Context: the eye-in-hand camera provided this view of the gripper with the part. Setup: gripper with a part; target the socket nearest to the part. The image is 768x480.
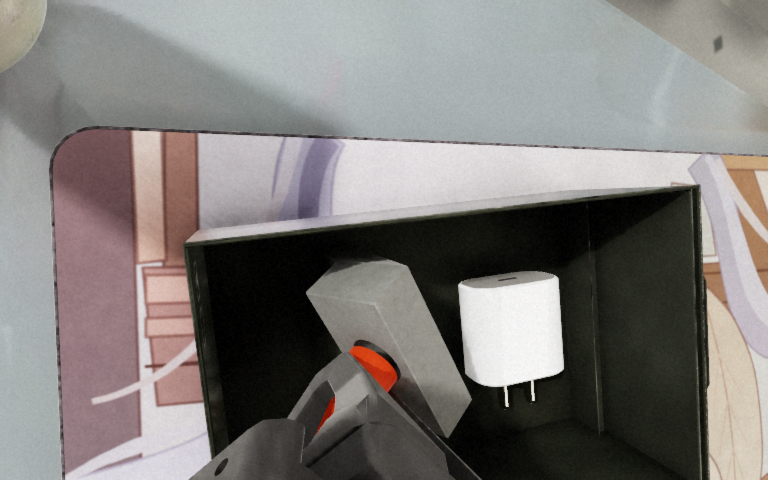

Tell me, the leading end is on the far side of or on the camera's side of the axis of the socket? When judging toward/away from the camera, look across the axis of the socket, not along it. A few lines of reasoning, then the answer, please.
Leading end at (373, 364), socket at (376, 360)
Gap along the axis ≈ 0.7 mm
Pushed straight in, it lands at (374, 363)
Its miss has a component of 3.3 px away from the camera
Scale that way ≈ 1.22 px/mm
Offset = 3.3 / 1.22 = 2.7 mm
Answer: far side
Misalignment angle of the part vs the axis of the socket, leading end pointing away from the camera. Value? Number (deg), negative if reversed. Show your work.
If it were straight, the part would be seen about 66° from end-on
It's seen about 67° from end-on
Its back end leans 67 - 66 = 1° away from the camera, so its leading end points towards the camera
Answer: -1
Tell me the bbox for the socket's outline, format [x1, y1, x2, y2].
[353, 339, 400, 381]
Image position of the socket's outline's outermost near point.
(384, 350)
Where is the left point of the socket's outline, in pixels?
(354, 341)
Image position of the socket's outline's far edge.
(369, 369)
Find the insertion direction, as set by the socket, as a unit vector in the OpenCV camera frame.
[0.57, -0.59, 0.57]
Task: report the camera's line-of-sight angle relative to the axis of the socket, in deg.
66°
